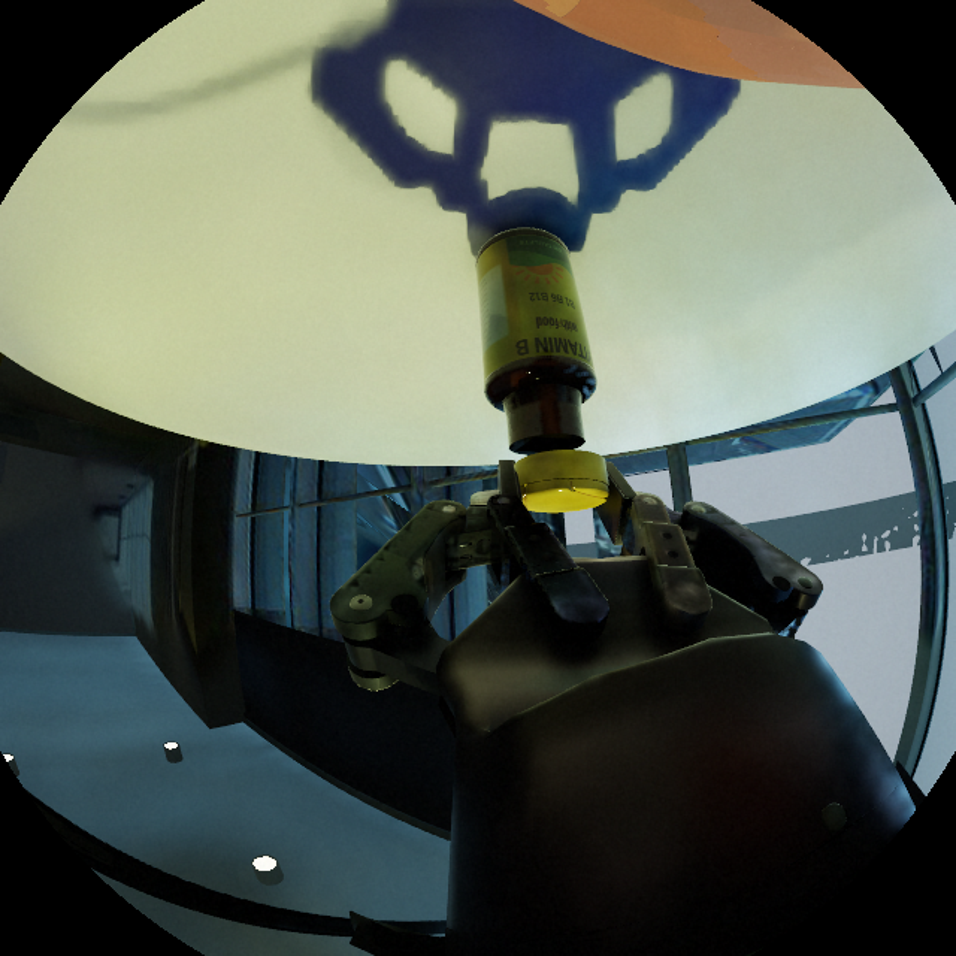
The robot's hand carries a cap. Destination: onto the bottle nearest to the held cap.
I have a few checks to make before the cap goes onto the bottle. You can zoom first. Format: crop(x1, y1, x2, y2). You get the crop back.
crop(470, 400, 650, 580)
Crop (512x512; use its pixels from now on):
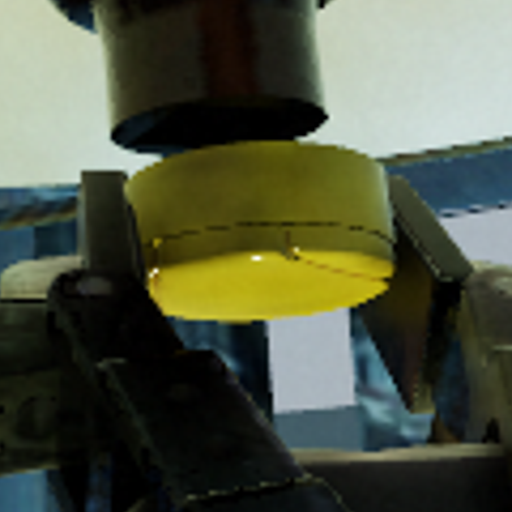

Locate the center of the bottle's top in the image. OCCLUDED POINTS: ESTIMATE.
(218, 128)

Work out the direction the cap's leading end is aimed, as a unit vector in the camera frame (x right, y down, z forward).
[0.00, -0.96, 0.27]

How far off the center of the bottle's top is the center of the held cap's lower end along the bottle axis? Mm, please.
7.7 mm

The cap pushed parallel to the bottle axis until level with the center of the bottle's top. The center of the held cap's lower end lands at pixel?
(249, 136)

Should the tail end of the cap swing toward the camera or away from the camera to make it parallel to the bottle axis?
Away

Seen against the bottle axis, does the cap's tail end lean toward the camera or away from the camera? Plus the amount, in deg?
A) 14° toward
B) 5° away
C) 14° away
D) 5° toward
D

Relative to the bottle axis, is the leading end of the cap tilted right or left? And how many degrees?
2° right

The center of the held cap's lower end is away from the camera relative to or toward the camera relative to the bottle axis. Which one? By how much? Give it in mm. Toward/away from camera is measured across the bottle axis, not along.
Unclear from this view: somewhere between 2.0 mm toward and 9.0 mm away. I'd look again from closer, or from another side.
